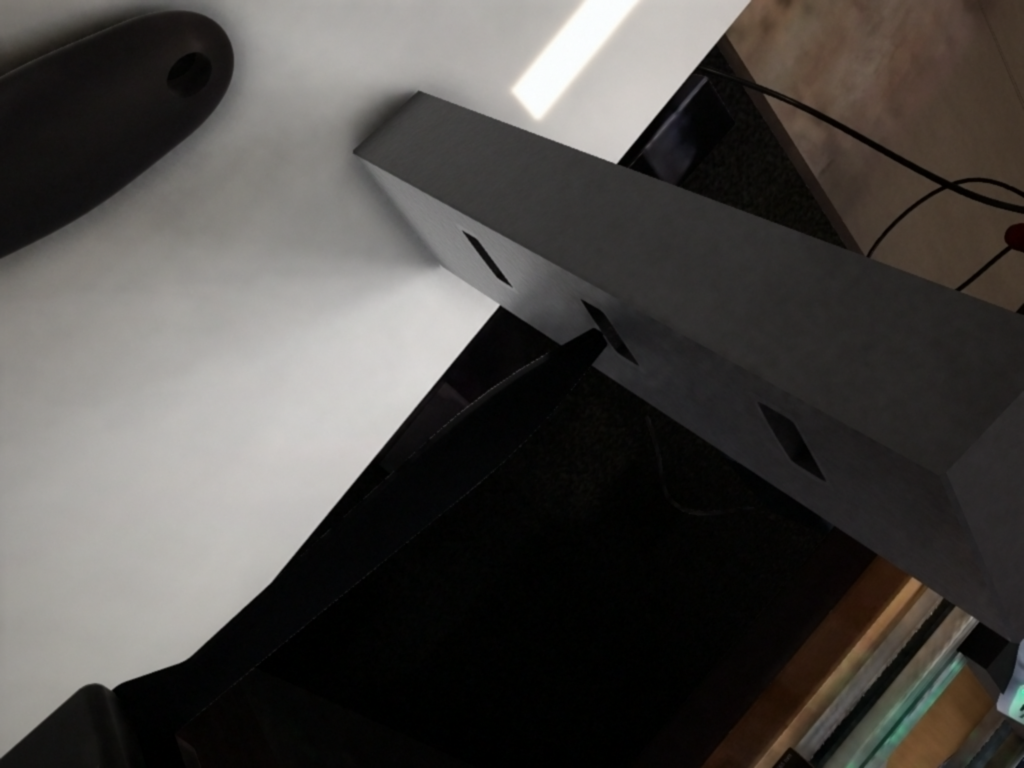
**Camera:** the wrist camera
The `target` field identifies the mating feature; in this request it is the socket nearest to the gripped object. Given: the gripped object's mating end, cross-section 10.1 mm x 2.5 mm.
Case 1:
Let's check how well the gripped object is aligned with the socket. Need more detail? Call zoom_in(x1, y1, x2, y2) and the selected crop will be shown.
zoom_in(470, 260, 710, 500)
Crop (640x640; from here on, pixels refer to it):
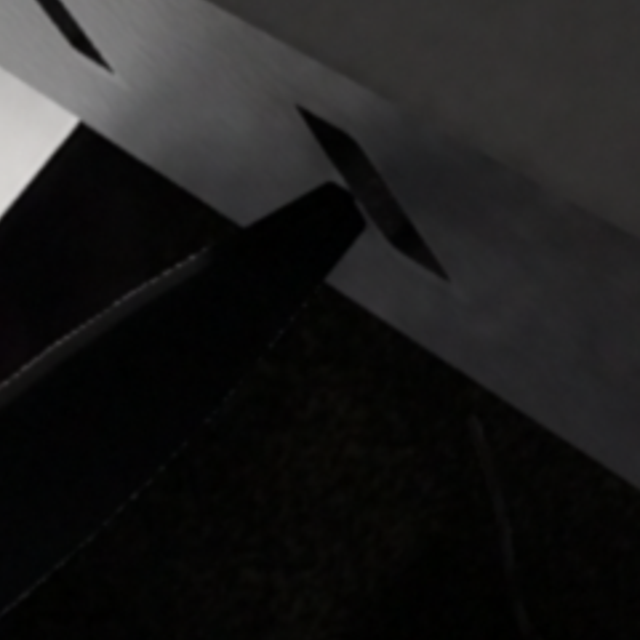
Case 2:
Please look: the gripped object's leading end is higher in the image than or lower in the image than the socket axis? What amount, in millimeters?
higher, 0.6 mm
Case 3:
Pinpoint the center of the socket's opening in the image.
[372, 193]
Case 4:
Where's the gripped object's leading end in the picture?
[350, 201]
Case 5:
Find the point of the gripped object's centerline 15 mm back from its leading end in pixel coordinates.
[183, 346]
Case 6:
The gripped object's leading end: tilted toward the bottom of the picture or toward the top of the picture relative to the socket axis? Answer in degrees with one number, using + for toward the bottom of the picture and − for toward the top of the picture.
3
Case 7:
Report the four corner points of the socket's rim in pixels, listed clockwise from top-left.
[287, 98], [353, 136], [455, 286], [388, 245]
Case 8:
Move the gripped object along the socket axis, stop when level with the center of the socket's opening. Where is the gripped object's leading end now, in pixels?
[365, 187]
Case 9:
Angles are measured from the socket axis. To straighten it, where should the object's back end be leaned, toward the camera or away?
It should be leaned away from the camera.
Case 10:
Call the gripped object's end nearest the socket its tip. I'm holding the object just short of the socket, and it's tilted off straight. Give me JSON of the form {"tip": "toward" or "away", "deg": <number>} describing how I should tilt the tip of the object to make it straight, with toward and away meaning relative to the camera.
{"tip": "toward", "deg": 3}
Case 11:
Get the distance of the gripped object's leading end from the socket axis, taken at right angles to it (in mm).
0.7 mm
